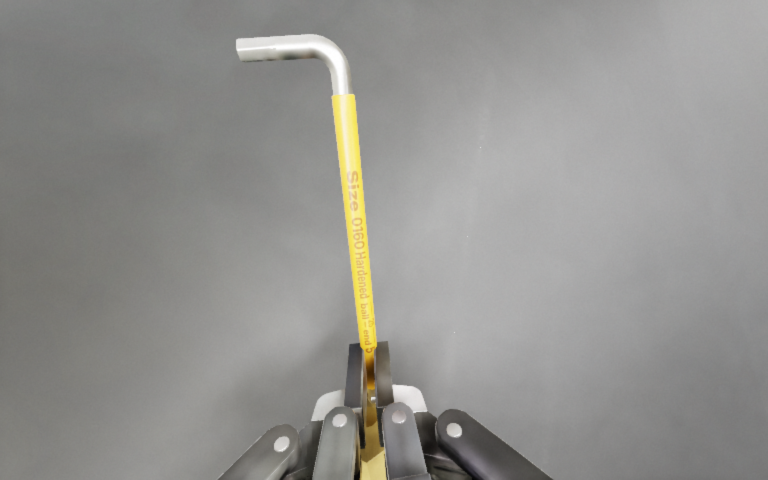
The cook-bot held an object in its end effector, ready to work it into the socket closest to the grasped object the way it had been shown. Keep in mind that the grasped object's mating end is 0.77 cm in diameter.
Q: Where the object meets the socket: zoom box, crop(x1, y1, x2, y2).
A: crop(320, 340, 420, 440)
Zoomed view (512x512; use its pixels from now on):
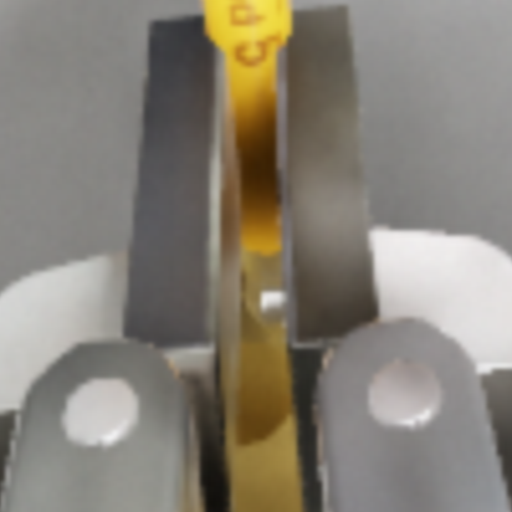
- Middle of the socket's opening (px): [241, 392]
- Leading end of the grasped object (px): [277, 306]
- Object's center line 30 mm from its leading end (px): [252, 73]
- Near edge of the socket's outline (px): [251, 445]
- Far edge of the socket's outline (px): [231, 344]
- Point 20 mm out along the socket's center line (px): [205, 238]
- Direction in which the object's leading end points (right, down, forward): [0.06, 0.92, 0.39]
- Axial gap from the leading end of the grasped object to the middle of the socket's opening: 1.2 mm
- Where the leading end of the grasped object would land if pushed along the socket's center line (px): [279, 315]
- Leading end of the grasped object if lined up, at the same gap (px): [239, 383]
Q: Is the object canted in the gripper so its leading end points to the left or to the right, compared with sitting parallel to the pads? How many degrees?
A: 0°
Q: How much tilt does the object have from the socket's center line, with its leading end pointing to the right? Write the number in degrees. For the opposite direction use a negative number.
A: -4
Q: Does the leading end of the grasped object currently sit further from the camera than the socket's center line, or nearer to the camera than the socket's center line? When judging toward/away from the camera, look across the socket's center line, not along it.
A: Further
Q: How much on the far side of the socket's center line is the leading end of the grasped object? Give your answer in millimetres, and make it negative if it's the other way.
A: 7.1
